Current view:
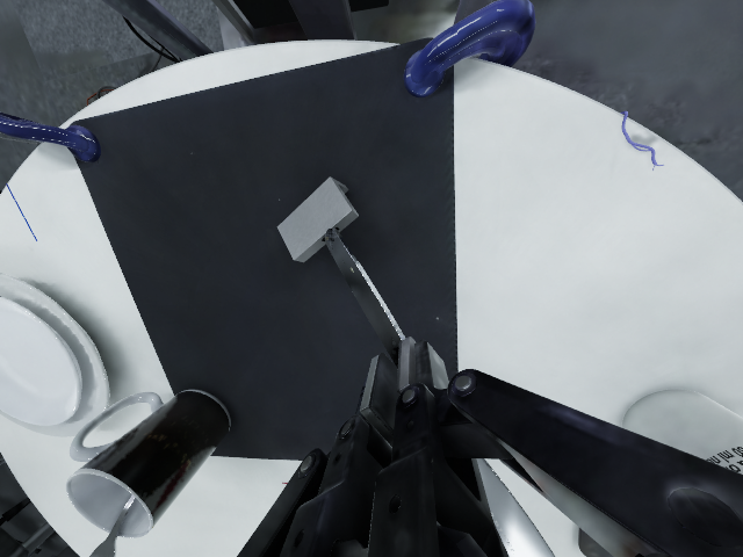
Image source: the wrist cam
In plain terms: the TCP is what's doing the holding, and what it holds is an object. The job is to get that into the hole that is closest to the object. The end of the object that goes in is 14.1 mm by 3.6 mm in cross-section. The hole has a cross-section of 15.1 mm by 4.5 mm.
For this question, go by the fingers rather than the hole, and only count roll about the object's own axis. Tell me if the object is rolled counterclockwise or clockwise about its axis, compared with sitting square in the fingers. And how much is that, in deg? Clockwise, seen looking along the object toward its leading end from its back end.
counterclockwise, 21°

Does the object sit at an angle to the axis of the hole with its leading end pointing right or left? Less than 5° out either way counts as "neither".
neither

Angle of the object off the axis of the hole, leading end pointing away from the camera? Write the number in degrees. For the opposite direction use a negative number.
+1

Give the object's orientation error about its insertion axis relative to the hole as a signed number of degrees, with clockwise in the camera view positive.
-23°

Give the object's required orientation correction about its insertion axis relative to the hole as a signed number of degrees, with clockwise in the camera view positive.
23°

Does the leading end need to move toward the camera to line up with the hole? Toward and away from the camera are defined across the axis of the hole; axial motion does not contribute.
no
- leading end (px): (328, 231)
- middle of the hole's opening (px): (330, 234)
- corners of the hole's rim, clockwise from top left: (320, 240), (336, 226), (340, 228), (324, 242)
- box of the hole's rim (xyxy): [320, 226, 340, 242]
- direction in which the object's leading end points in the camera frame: [-0.51, -0.80, 0.33]
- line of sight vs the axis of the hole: 57°
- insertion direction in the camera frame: [-0.50, -0.81, 0.31]
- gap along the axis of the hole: 1.4 mm
